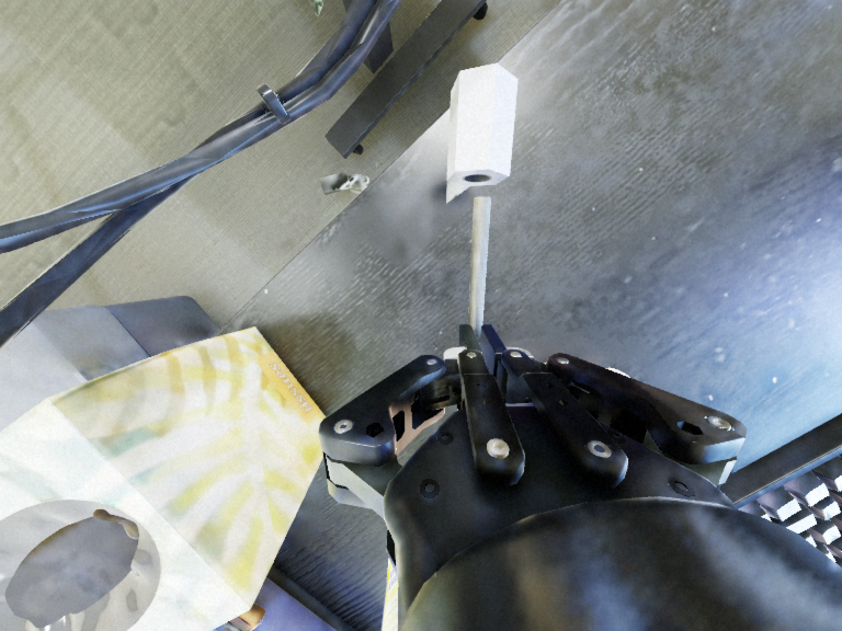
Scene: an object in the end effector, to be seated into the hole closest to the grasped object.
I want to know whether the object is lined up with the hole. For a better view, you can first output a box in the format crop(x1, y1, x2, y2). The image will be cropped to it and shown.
crop(410, 160, 550, 300)
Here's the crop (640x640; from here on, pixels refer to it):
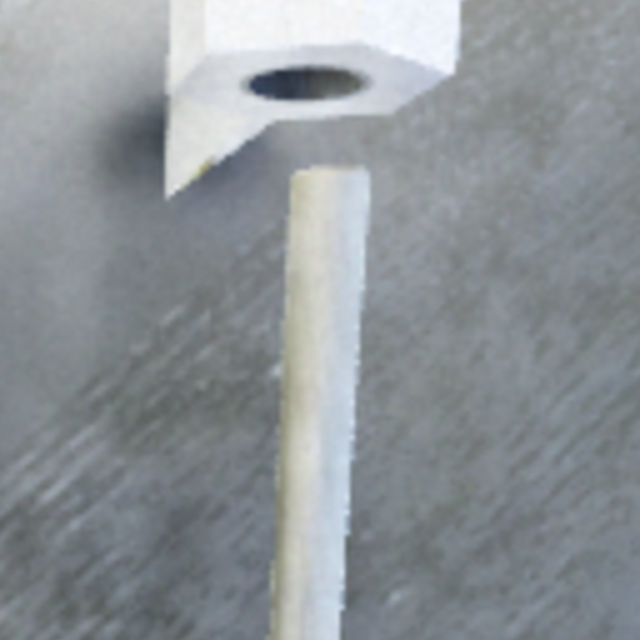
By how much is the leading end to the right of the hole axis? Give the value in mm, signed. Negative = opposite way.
3.5
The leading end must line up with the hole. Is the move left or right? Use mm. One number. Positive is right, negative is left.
-3.5
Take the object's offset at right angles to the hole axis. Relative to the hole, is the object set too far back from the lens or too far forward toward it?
Too far forward toward the lens, 4.7 mm.
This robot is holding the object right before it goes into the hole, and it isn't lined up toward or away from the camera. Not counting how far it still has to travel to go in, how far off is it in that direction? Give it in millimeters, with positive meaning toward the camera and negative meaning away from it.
+4.7 mm
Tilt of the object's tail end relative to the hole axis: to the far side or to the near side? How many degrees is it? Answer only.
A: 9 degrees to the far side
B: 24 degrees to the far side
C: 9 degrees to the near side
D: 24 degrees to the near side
A
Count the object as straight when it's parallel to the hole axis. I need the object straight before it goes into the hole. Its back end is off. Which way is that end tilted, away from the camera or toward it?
Away from the camera.
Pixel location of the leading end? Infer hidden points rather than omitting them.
[330, 169]
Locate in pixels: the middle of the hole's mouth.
[305, 84]
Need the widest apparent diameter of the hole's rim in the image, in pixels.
116 px
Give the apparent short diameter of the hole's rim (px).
33 px
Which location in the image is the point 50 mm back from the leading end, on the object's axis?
[306, 602]
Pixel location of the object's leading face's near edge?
[331, 167]
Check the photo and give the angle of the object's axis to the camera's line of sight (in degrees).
87 degrees
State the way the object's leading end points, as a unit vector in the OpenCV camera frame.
[-0.01, -0.94, -0.35]
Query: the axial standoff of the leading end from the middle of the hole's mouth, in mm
10.2 mm
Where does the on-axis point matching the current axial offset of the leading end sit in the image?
[299, 179]
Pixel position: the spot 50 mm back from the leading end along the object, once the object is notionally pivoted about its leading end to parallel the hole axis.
[299, 614]
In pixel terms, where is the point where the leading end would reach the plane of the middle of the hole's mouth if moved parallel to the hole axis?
[337, 71]
